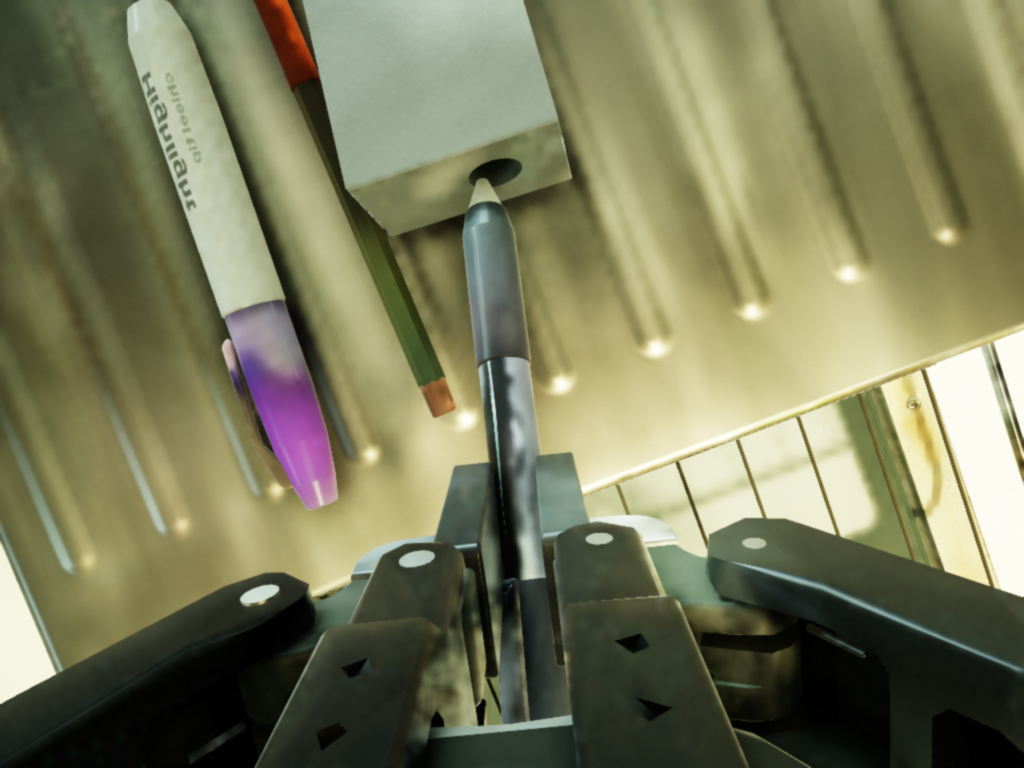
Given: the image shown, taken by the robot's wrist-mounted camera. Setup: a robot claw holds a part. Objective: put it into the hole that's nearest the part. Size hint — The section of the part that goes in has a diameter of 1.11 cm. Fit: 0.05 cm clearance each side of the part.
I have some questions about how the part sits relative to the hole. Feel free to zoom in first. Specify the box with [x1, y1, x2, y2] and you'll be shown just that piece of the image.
[350, 130, 580, 360]
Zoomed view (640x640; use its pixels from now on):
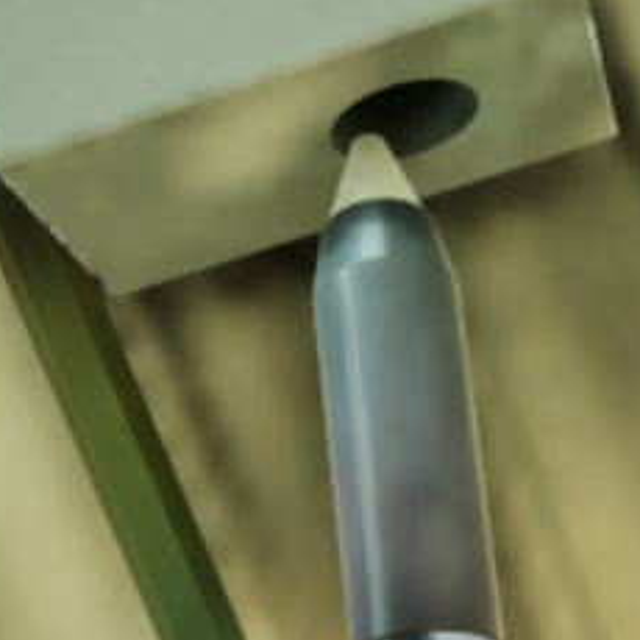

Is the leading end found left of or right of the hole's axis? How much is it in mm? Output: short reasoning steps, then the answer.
Leading end at (367, 141), hole at (404, 120)
Gap along the axis ≈ 0.6 mm
Pushed straight in, it lands at (365, 134)
Its miss has a component of 40.7 px left
Scale that way ≈ 12.74 px/mm
Offset = 40.7 / 12.74 = 3.2 mm
Final answer: Left, 3.2 mm

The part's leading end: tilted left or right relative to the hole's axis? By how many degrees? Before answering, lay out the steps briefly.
Leading end at (367, 141)
30 mm back along its center line: (408, 484)
If it were straight, that would be at (463, 494)
The difference has a component of 48.8 px left
At about 13.36 px/mm, that's 48.8 / 13.36 = 3.7 mm
Its back end leans asin(3.7 / 30) = 7° that way, so its leading end points right
Final answer: Right, 7°

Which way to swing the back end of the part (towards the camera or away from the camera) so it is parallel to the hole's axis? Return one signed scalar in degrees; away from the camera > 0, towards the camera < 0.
9
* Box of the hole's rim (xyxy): [329, 78, 479, 160]
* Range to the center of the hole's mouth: 17.4 cm
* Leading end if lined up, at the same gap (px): (406, 127)
